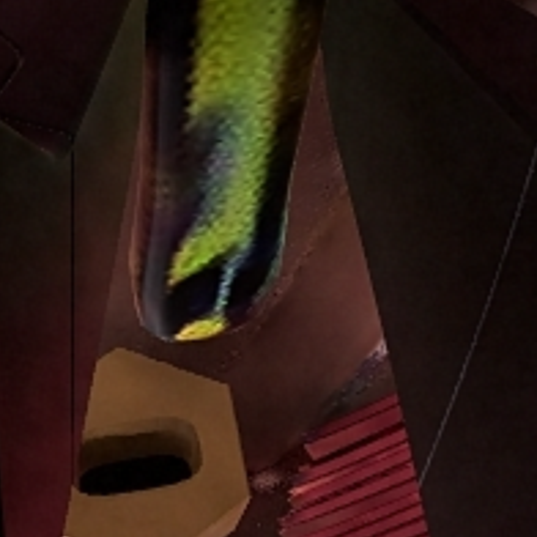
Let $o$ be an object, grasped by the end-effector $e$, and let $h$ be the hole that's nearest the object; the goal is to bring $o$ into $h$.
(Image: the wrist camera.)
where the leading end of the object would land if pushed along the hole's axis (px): (191,371)
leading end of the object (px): (196,326)
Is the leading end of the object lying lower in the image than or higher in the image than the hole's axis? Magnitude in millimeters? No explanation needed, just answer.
14 mm higher
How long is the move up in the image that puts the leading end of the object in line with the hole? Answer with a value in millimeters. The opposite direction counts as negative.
-14
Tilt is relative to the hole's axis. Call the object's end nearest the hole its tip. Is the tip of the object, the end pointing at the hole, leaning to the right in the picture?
No
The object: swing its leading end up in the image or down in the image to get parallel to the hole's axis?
up
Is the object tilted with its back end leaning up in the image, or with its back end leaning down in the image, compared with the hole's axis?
up
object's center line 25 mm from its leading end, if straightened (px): (203,259)
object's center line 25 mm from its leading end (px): (211,218)
